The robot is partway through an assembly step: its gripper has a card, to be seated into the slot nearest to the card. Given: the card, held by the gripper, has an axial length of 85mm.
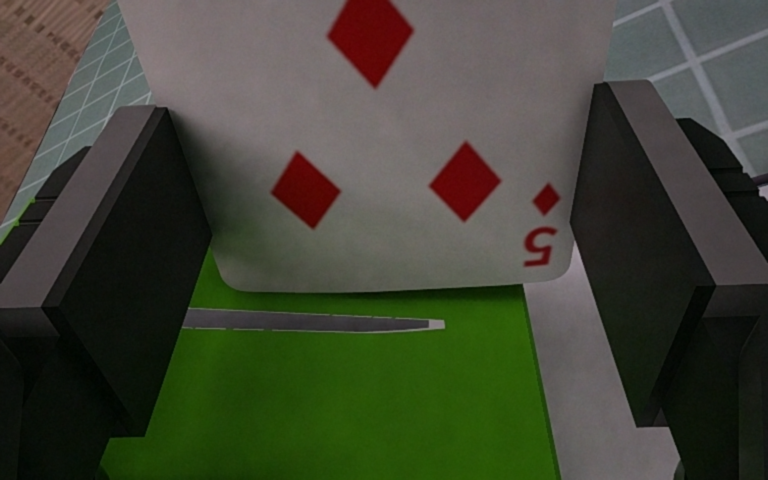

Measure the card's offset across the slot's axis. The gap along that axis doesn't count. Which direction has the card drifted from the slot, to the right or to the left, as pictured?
It has drifted to the right.

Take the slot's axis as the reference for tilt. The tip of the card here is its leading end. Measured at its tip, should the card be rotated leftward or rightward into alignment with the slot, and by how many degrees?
Leftward, 8°

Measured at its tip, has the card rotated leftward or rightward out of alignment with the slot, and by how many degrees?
Rightward, 8°

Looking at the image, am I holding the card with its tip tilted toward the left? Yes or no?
No

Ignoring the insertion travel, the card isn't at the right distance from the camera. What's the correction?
Bring it closer to the camera.

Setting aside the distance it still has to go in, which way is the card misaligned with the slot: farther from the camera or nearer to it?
Farther

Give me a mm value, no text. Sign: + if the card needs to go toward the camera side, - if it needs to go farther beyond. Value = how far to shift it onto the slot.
3.3

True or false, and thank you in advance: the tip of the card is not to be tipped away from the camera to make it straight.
False

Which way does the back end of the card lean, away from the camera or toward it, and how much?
Away from the camera, 2 degrees.
